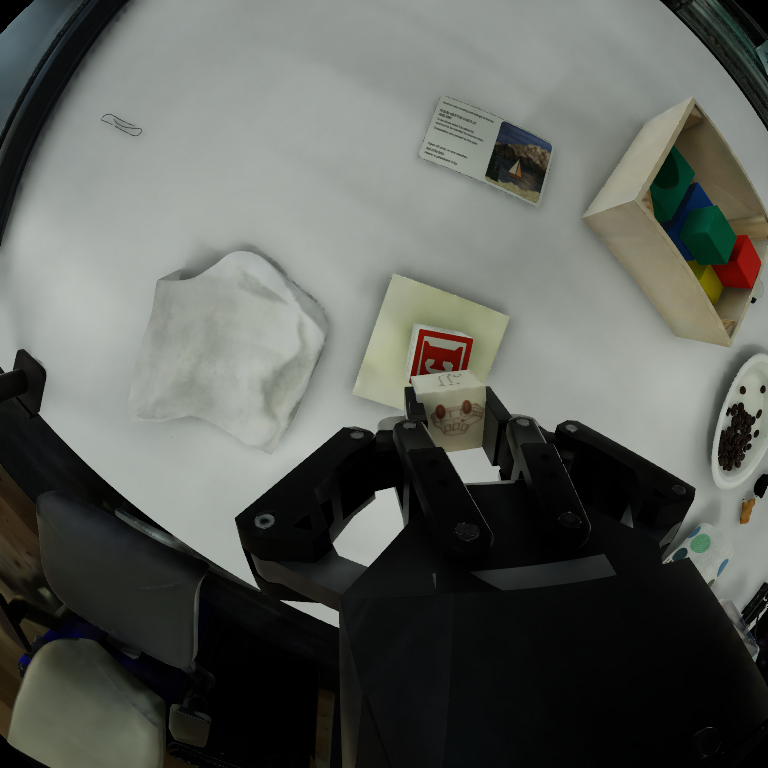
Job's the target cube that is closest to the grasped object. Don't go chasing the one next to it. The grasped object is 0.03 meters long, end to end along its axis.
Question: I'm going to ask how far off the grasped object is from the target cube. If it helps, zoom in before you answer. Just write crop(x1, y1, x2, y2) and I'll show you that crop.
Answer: crop(330, 260, 570, 500)
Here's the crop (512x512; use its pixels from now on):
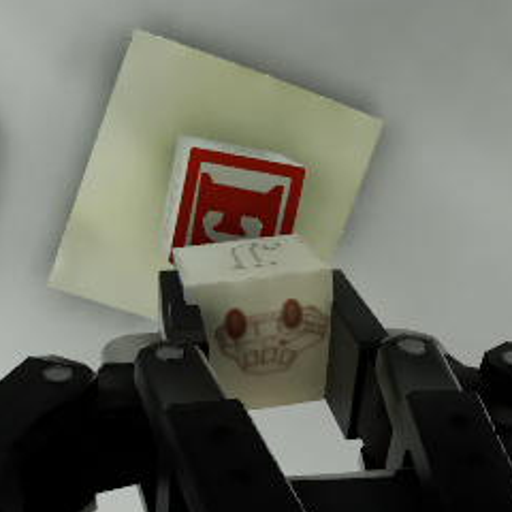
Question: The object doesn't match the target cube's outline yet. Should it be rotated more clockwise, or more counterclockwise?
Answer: It should be rotated more clockwise.
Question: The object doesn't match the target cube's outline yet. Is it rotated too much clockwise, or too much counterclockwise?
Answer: It's rotated too much counterclockwise.
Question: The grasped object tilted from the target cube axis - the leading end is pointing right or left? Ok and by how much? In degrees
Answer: 1° right
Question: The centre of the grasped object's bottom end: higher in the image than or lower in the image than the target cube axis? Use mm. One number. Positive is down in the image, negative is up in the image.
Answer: 19
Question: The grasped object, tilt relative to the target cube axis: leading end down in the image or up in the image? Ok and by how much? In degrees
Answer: 1° up
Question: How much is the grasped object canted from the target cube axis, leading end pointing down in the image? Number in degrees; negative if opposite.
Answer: -1
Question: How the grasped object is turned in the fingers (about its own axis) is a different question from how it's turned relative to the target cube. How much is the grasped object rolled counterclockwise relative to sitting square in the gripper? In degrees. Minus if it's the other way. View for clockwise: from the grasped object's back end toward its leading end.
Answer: 7
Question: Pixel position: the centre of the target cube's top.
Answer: [237, 215]
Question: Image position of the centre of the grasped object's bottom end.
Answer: [239, 299]
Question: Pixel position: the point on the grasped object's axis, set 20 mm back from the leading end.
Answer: [254, 326]
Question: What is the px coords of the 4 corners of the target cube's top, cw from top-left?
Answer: [190, 144], [307, 167], [282, 283], [167, 264]
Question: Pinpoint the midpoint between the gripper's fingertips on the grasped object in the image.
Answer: [248, 308]
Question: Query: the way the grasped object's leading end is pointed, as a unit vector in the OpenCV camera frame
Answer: [-0.01, -0.25, 0.97]
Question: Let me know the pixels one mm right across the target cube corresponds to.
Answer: 4.0
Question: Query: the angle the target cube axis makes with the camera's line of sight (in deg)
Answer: 14
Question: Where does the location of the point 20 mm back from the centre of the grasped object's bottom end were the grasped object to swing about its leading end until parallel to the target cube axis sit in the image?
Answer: [256, 324]
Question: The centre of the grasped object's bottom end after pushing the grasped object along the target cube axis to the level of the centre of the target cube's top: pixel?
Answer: [234, 290]
